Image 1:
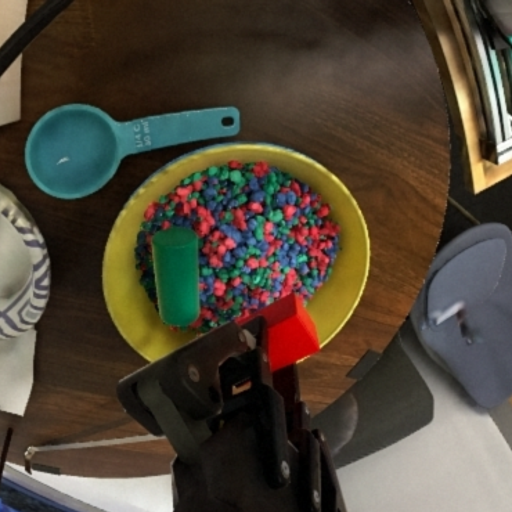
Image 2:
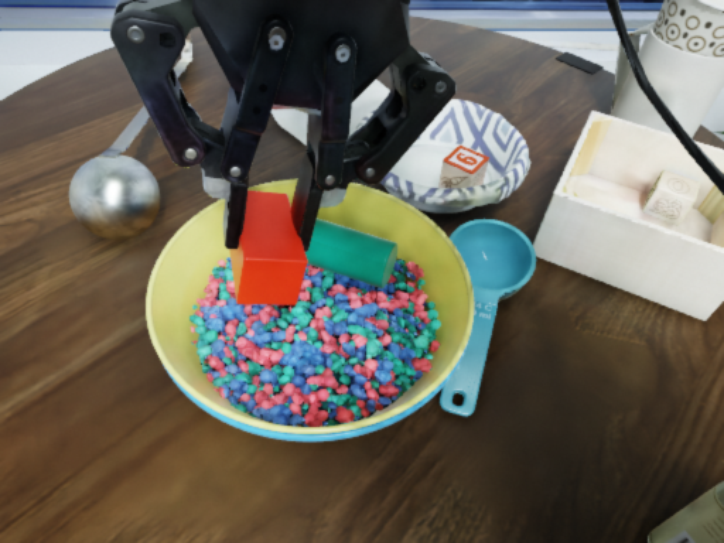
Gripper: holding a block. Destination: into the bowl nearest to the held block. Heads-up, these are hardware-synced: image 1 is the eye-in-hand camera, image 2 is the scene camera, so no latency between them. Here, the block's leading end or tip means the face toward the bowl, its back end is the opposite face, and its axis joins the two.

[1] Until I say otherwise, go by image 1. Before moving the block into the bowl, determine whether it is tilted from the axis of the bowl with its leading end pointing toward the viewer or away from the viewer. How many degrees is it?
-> 11° away
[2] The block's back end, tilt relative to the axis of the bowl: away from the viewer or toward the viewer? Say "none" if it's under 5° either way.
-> Toward
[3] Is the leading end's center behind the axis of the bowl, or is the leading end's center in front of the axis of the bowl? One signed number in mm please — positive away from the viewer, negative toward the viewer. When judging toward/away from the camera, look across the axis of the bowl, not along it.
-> +29
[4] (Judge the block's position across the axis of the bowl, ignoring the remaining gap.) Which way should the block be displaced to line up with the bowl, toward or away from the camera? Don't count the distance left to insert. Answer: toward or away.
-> toward
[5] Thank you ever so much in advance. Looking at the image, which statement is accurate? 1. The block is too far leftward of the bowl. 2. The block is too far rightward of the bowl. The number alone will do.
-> 2
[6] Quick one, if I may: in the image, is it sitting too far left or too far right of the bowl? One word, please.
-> right
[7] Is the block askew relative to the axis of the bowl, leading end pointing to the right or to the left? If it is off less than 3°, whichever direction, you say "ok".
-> Right
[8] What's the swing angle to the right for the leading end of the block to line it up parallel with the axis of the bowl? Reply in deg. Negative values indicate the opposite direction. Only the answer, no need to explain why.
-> -11
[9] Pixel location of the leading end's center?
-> x=265, y=328
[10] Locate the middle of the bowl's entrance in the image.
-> x=243, y=285
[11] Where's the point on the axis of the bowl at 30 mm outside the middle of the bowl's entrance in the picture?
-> x=253, y=314
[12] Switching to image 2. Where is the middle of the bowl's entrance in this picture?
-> x=315, y=282
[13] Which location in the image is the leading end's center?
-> x=259, y=266
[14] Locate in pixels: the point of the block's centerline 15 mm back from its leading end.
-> x=263, y=244
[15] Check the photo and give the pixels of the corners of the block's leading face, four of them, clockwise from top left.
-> x=226, y=232, x=278, y=235, x=296, y=306, x=236, y=305
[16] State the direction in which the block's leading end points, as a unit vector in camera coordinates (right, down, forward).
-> [-0.25, 0.77, 0.59]
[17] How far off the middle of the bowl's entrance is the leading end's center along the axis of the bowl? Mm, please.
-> 14 mm
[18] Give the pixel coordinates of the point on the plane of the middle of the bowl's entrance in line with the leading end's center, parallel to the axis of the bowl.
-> x=261, y=283
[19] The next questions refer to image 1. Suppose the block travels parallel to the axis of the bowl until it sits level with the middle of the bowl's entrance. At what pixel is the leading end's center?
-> x=260, y=316
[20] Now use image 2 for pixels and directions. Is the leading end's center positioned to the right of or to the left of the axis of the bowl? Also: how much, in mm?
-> 29 mm left
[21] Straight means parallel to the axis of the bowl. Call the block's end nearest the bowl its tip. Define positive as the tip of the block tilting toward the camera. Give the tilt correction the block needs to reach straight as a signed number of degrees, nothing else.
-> -9
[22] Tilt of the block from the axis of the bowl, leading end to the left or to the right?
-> Left
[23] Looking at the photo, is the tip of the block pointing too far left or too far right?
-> It's pointing too far left.
